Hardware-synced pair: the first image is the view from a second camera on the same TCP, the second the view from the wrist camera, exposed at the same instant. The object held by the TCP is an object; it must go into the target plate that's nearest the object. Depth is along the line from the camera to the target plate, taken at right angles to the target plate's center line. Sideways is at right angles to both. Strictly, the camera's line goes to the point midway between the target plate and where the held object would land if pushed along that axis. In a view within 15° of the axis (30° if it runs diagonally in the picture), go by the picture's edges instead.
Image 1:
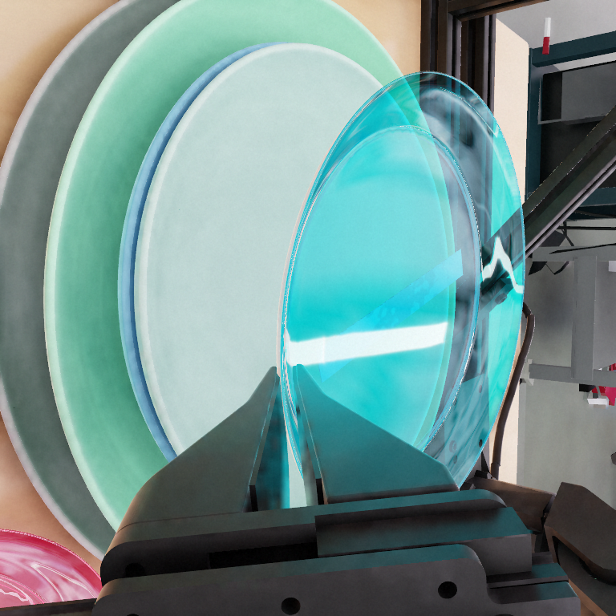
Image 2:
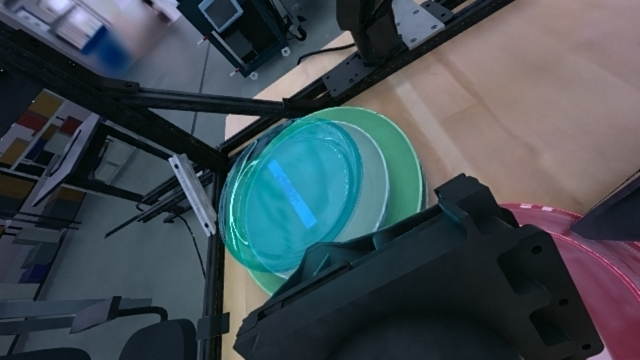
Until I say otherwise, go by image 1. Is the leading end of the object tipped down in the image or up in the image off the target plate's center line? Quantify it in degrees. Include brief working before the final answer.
Leading end at (399, 307)
10 mm back along its center line: (423, 311)
If it were straight, that would be at (424, 308)
The difference has a component of 2.3 px down in the image
At about 2.86 px/mm, that's 2.3 / 2.86 = 0.8 mm
Its tail end leans asin(0.8 / 10) = 5° that way, so its leading end points up in the image
Answer: Up, 5°
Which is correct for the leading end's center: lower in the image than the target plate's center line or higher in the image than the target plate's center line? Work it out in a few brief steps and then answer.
Leading end at (399, 307), target plate at (335, 290)
Gap along the axis ≈ 42.2 mm
Pushed straight in, it lands at (308, 303)
Its miss has a component of 14.4 px down in the image
Scale that way ≈ 2.43 px/mm
Offset = 14.4 / 2.43 = 5.9 mm
Answer: Lower
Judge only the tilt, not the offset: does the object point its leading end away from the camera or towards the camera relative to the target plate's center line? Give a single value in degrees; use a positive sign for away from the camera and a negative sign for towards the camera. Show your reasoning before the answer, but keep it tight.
If it were straight, the object would be seen about 59° from end-on
It's seen about 59° from end-on
Its tail end leans 59 - 59 = 0°
Answer: 0
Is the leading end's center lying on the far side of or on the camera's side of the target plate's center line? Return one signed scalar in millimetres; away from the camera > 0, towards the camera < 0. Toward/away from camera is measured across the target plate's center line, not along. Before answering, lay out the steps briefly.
Image 1: leading end at (399, 307), target plate at (335, 290)
Image 2: leading end at (289, 189), target plate at (304, 190)
Let g be the gap along the axis, d the offset away from image 1's camera, and s the offset downward in image 1
s ≈ 5.9 mm
In image 1 it looks 23.2 mm out along the axis: 0.8 g + 0.6 d - 0.01 s = 23.2
In image 2 it looks 7.0 mm across the axis (down is positive): -0.65 d - 0.76 s = 7.0
Solving: g = 42.3 mm, d = -17.7 mm
Answer: -17.7
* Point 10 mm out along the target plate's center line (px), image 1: (354, 290)
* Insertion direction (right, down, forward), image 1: [-0.78, -0.04, 0.63]
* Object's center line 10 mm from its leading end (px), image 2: (284, 185)
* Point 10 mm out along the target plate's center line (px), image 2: (300, 187)
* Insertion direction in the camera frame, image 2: [0.48, 0.39, 0.78]
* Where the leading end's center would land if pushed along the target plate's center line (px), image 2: (311, 202)
